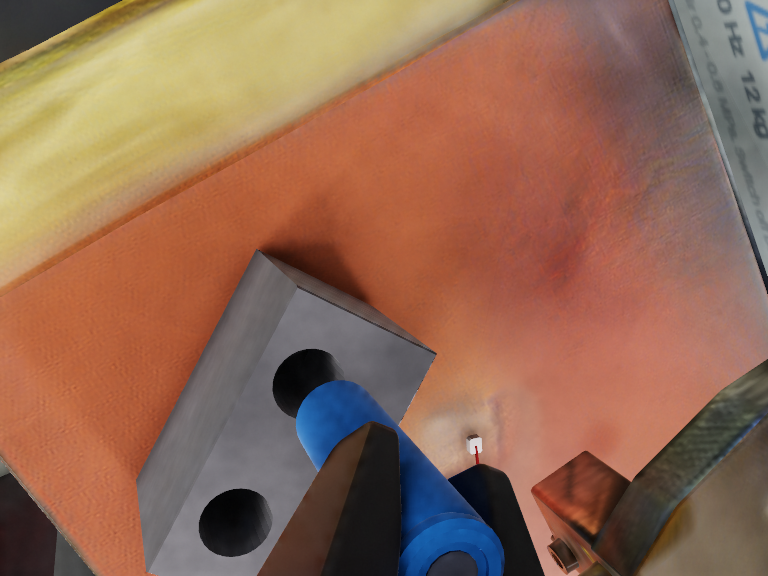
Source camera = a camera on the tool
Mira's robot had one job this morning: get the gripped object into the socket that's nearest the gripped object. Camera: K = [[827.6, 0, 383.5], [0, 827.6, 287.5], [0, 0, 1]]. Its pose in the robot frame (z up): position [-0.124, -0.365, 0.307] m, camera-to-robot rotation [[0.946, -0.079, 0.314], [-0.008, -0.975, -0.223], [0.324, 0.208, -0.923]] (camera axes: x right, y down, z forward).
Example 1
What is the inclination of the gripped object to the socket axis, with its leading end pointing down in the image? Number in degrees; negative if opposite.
-1

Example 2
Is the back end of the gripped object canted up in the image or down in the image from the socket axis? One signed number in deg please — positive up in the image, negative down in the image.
-1

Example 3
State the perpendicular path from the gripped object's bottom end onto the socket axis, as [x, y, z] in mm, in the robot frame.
[1.8, -2.9, 0.0]

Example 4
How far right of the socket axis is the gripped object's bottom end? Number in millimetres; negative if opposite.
-1.8

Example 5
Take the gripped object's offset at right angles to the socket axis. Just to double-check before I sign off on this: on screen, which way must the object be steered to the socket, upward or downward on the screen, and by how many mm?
Downward, 2.9 mm

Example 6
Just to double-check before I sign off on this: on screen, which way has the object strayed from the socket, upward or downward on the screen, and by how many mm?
Upward, 2.9 mm

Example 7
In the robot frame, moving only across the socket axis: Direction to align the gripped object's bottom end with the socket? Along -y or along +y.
-y

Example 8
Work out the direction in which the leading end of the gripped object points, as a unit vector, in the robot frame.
[0.00, 0.02, -1.00]
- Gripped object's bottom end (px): x=335, y=417
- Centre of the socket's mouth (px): x=309, y=384
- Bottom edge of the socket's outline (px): x=309, y=419
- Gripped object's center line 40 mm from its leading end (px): x=421, y=534
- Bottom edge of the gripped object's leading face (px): x=335, y=456
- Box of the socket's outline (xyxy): [272, 348, 344, 419]
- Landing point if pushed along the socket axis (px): x=300, y=371
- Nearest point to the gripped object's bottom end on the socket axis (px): x=345, y=432
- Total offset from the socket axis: 3.4 mm
